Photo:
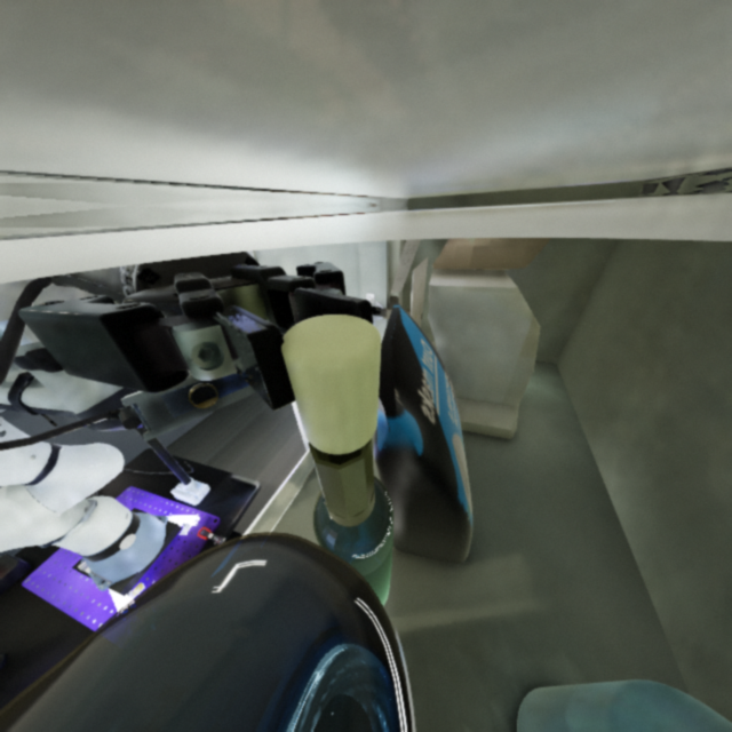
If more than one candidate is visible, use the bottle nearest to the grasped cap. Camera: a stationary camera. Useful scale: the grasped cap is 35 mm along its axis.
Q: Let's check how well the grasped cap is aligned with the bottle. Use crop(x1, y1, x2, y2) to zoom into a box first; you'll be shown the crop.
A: crop(210, 260, 470, 520)
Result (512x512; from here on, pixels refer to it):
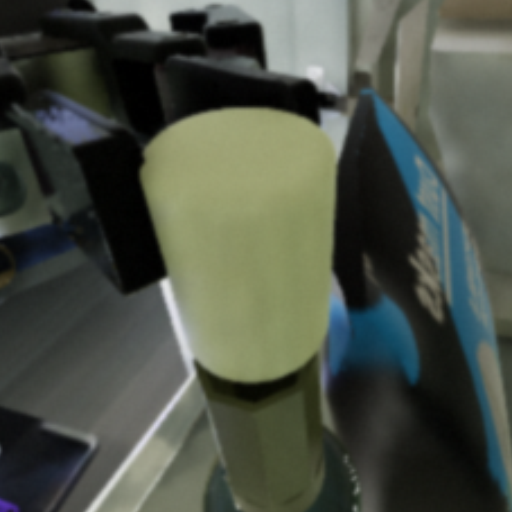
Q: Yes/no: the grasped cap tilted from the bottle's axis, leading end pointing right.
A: no
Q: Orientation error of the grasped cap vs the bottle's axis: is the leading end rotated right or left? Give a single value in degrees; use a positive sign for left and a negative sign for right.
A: 3
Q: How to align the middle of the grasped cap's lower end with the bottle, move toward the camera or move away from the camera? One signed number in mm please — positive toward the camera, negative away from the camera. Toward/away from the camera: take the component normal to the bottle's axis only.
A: 4.7
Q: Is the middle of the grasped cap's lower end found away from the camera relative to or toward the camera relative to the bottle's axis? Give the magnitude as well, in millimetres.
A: away, 4.7 mm
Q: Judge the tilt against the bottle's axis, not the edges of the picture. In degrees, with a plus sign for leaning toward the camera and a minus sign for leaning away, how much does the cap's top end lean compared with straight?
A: +4°
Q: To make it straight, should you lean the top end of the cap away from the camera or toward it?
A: away
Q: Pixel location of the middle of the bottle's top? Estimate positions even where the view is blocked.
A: [255, 354]
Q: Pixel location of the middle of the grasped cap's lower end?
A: [257, 320]
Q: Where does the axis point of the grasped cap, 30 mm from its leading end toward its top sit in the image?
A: [244, 172]
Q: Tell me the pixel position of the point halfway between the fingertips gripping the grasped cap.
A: [230, 183]
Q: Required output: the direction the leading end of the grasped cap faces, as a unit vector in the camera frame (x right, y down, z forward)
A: [-0.01, 0.80, 0.60]
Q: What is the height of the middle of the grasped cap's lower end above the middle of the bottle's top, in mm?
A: 3.0 mm
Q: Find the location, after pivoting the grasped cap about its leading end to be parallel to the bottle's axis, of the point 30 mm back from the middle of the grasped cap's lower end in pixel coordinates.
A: [232, 166]
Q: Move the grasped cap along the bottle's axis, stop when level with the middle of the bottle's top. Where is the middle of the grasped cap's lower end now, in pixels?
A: [259, 332]
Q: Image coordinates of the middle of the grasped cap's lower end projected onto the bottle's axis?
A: [253, 342]
